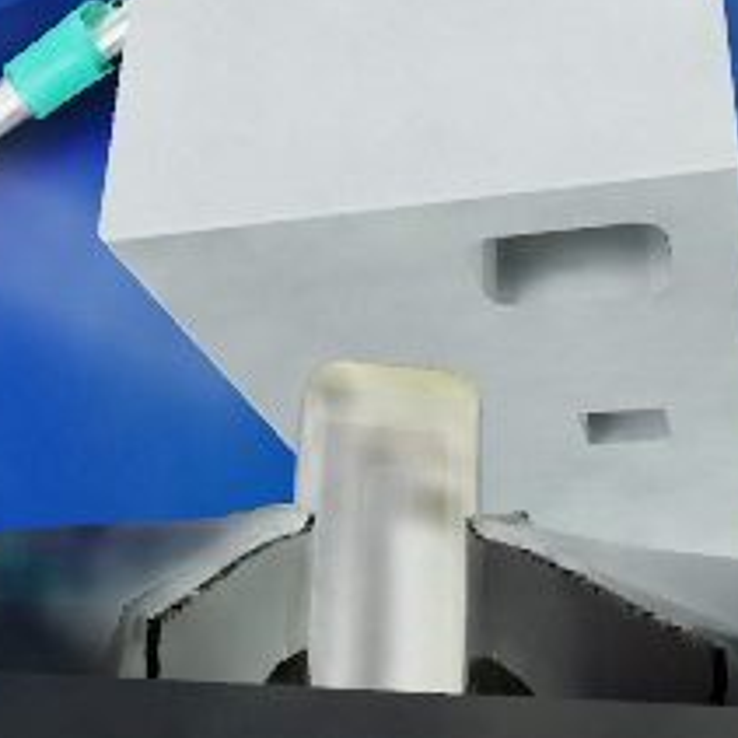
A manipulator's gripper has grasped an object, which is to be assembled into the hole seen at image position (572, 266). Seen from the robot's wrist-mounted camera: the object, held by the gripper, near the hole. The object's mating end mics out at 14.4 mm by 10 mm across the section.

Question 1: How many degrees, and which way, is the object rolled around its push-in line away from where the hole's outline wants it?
26° clockwise.
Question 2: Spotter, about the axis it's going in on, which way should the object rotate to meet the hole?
Counterclockwise
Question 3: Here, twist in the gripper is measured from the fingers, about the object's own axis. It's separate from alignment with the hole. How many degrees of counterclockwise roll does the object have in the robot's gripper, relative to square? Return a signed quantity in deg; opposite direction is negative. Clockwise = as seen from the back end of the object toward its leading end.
-9
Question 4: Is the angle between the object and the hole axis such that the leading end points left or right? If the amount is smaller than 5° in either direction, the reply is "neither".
neither
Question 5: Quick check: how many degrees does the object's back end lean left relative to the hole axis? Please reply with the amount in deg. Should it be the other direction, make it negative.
1
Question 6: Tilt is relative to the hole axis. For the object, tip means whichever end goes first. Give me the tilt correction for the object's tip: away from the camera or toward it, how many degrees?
Away from the camera, 4°
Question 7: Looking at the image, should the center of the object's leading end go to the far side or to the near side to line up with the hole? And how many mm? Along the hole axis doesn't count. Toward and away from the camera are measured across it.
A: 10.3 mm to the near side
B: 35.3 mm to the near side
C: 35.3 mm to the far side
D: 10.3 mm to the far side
D
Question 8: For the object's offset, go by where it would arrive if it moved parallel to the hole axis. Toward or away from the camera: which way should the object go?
Away from the camera
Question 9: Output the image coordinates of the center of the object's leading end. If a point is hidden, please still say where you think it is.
(389, 376)
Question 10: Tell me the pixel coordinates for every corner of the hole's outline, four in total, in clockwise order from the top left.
(458, 241), (665, 218), (679, 290), (489, 308)
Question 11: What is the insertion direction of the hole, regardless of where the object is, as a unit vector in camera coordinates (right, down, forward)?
[0.04, -0.88, 0.48]
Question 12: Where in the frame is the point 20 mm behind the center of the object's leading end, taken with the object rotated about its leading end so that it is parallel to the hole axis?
(384, 613)
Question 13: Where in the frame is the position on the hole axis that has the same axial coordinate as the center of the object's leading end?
(578, 422)
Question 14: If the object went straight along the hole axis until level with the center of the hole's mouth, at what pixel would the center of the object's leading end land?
(393, 214)
